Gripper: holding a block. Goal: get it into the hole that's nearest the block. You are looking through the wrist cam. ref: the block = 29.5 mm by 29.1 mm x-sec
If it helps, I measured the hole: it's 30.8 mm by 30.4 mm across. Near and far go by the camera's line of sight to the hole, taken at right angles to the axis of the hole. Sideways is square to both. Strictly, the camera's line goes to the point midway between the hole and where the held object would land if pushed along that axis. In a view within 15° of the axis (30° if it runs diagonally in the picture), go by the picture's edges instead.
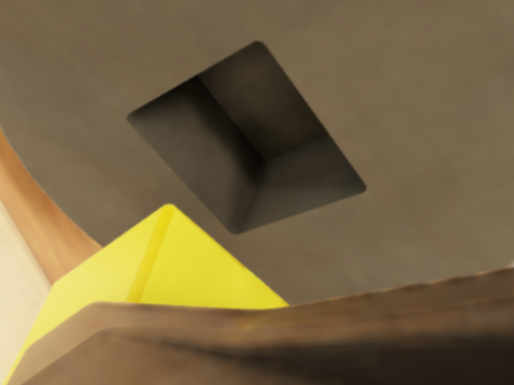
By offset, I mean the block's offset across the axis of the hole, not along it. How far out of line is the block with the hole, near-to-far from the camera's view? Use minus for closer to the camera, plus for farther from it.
+10.5 mm
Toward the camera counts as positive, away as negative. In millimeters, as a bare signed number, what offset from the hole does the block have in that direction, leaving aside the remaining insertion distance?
-10.5
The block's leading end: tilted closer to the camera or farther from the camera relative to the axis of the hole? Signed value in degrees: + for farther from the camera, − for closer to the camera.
8
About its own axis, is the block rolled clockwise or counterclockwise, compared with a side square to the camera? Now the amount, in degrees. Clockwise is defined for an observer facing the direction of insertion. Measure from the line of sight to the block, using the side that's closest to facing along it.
Clockwise, 30°
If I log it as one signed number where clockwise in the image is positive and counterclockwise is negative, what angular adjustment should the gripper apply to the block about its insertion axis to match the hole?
6°
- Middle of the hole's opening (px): (244, 153)
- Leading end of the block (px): (178, 299)
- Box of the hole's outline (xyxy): [123, 38, 370, 235]
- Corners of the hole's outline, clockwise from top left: (123, 116), (260, 38), (370, 190), (233, 235)
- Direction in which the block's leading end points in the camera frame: [0.16, -0.73, 0.67]
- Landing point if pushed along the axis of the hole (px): (229, 192)
